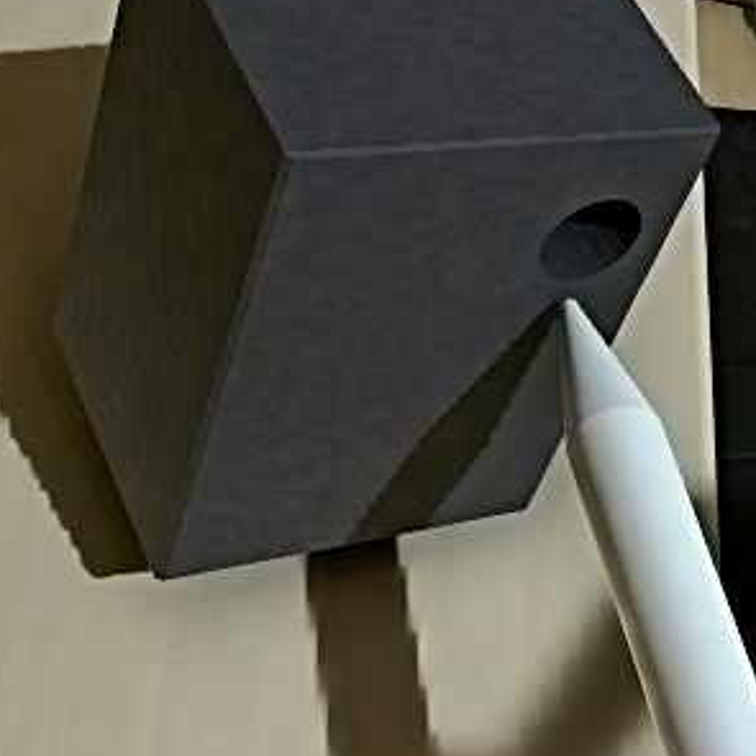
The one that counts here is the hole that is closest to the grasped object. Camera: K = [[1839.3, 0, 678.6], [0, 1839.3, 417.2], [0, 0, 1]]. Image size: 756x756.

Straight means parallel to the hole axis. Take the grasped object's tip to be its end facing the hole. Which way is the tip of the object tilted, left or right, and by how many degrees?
Right, 8 degrees

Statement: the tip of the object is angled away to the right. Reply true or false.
true

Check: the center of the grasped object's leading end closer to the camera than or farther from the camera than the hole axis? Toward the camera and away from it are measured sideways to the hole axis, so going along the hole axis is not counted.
farther

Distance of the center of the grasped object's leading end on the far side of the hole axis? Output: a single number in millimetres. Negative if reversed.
5.3

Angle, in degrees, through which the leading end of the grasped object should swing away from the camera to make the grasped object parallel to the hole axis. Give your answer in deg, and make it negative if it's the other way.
-9

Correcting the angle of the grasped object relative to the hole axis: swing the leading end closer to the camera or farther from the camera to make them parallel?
closer

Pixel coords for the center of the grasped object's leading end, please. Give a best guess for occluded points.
[566, 302]

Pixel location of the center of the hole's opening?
[590, 241]

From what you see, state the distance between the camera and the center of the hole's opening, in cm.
17.1 cm

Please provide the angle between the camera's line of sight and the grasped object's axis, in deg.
49

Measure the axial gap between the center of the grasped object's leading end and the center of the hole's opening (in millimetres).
1.0

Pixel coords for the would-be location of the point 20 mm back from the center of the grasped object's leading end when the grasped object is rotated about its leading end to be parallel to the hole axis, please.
[662, 465]

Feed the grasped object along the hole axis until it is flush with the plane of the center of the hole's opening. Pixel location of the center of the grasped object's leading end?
[561, 294]
